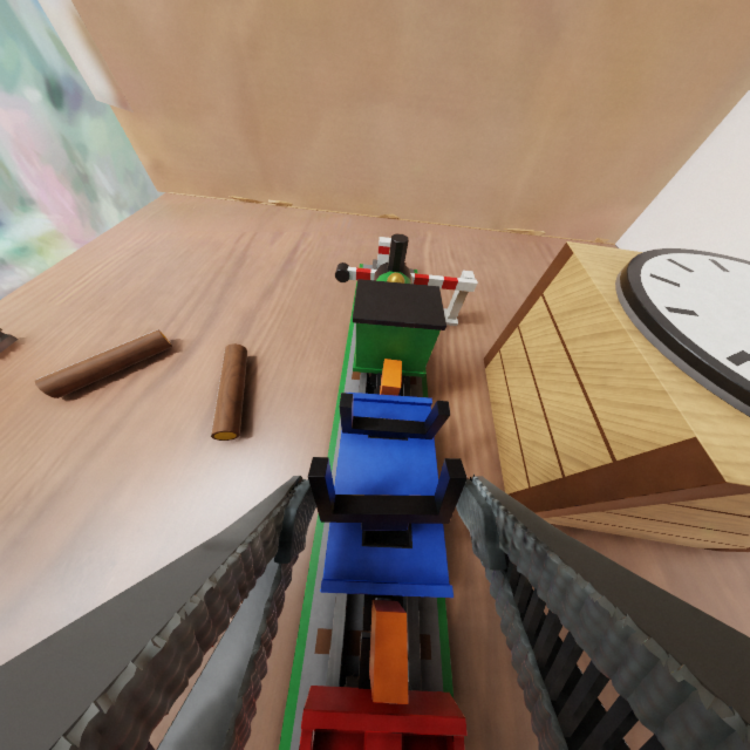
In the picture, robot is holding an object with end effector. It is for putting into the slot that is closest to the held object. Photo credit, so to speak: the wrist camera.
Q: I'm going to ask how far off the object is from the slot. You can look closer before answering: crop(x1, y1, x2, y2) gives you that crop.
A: crop(320, 420, 510, 610)
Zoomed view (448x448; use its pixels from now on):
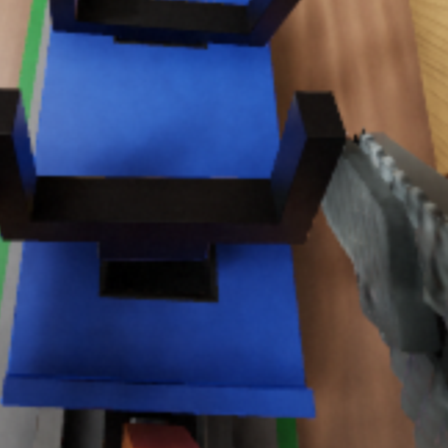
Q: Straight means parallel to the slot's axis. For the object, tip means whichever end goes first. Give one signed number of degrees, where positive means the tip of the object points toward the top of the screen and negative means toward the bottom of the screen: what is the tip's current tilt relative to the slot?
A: -20
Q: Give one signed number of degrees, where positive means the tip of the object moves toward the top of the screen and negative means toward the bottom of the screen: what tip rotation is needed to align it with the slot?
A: 20
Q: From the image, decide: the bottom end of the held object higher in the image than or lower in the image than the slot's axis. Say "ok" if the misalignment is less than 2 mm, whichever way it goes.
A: Higher
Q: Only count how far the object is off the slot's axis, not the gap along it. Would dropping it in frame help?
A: Yes
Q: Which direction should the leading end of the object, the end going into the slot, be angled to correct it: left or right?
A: left
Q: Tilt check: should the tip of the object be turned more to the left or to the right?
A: left
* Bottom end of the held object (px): (151, 242)
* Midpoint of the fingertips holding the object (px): (156, 171)
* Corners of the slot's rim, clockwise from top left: (107, 233), (210, 239), (212, 296), (104, 290)
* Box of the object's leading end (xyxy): [100, 221, 203, 263]
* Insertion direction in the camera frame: [-0.07, 0.57, 0.82]
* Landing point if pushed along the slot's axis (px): (146, 245)
